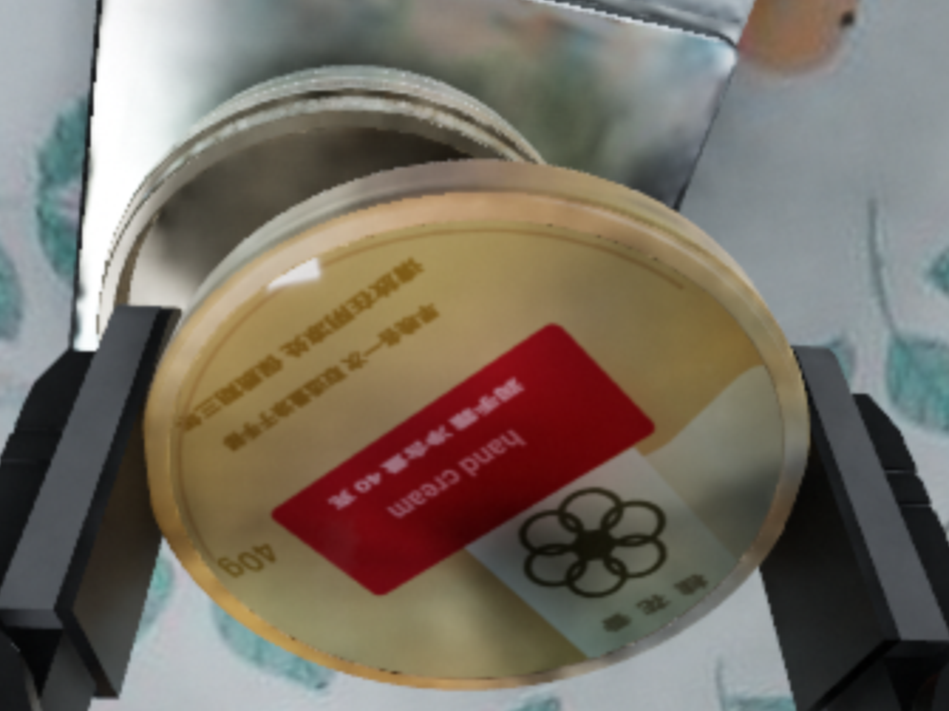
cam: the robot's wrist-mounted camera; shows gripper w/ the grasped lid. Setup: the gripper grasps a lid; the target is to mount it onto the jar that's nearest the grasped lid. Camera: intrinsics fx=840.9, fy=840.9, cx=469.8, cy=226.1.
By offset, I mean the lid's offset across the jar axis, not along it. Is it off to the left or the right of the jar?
right
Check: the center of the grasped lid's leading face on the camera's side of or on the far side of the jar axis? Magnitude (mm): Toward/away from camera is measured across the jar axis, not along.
0 mm
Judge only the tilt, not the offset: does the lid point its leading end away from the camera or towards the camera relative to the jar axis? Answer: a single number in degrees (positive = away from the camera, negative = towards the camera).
-3
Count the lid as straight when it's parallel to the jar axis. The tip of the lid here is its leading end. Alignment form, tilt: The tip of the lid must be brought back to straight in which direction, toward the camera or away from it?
The tip must be brought back 3° away from the camera.
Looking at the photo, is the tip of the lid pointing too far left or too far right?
It's pointing too far right.
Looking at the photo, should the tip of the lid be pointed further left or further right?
It should be pointed further left.
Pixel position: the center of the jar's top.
(356, 349)
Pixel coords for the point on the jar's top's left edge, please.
(98, 370)
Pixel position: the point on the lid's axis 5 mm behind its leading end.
(477, 474)
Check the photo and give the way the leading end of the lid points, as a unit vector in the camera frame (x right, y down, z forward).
[-0.03, -0.47, 0.88]
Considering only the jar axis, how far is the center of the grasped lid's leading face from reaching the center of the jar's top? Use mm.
23 mm
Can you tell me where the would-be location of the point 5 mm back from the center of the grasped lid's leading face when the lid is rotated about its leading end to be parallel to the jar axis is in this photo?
(481, 471)
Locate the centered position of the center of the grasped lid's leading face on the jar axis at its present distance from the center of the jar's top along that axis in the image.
(353, 457)
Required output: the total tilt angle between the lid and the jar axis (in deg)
6°
